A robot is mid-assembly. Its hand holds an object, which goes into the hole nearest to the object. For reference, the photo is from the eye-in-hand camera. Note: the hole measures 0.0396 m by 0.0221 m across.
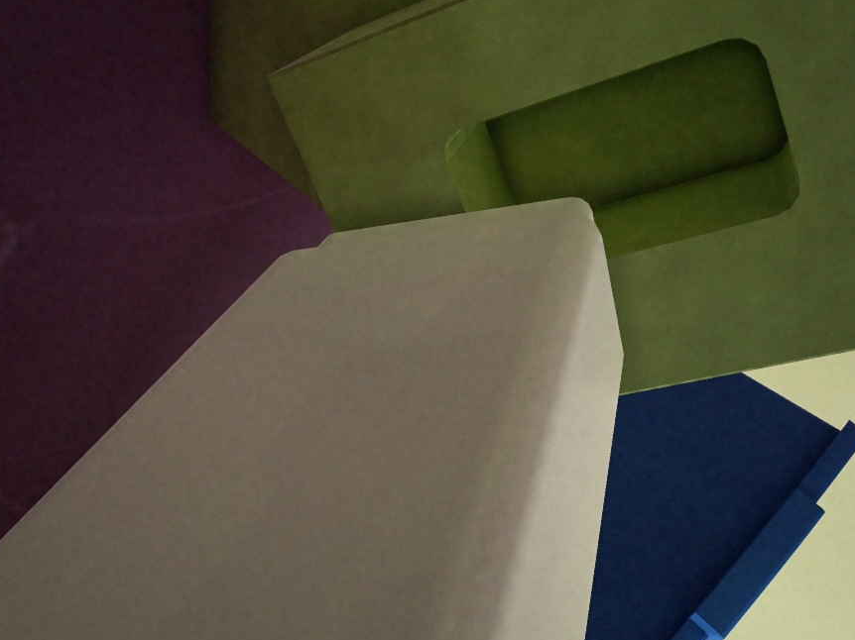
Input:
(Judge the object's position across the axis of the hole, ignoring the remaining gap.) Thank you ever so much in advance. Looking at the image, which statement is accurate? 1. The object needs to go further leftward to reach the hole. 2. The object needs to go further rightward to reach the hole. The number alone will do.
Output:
2
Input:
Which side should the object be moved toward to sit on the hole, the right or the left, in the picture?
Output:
right
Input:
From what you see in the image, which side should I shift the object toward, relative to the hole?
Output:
The right
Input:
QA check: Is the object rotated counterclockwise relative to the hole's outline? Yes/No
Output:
No
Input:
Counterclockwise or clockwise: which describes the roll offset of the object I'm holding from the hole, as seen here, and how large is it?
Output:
Clockwise, 8.3°.
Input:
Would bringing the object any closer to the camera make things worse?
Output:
No
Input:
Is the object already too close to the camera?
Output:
No
